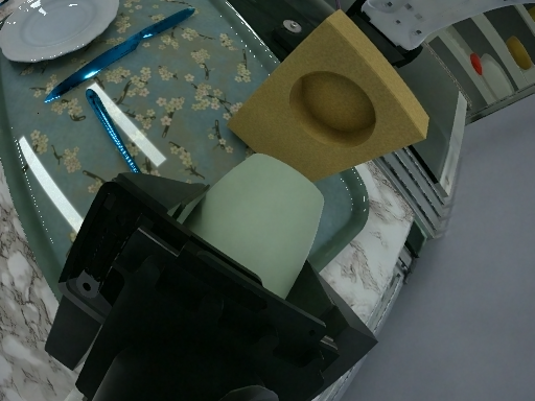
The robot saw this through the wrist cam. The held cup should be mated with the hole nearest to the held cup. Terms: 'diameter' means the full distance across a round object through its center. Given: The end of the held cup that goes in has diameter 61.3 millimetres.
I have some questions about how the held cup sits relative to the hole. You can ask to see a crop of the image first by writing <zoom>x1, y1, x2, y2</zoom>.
<zoom>190, 20, 510, 340</zoom>
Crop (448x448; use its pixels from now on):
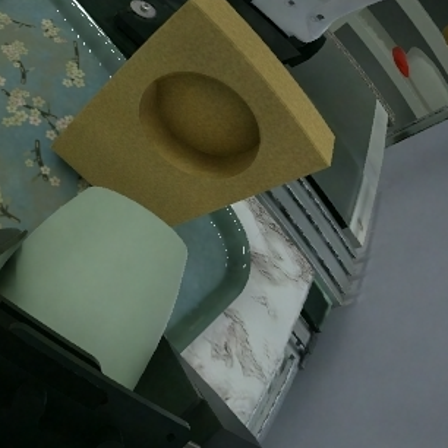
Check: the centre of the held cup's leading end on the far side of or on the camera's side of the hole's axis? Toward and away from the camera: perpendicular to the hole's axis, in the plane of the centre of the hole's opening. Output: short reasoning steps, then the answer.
Leading end at (137, 222), hole at (196, 129)
Gap along the axis ≈ 57.5 mm
Pushed straight in, it lands at (189, 141)
Its miss has a component of 14.6 px away from the camera
Scale that way ≈ 1.49 px/mm
Offset = 14.6 / 1.49 = 9.8 mm
Answer: Far side
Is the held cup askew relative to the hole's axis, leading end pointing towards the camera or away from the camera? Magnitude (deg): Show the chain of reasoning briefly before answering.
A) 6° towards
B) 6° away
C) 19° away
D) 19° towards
If it were straight, the held cup would be seen about 57° from end-on
It's seen about 76° from end-on
Its back end leans 76 - 57 = 19° away from the camera, so its leading end points towards the camera
Answer: D
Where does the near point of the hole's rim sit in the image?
(226, 84)
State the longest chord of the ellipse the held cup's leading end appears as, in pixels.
121 px
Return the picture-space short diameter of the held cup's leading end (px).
30 px
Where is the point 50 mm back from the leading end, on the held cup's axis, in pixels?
(68, 324)
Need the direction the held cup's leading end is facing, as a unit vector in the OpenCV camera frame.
[0.55, -0.82, 0.14]
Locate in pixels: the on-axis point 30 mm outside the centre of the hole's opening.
(172, 166)
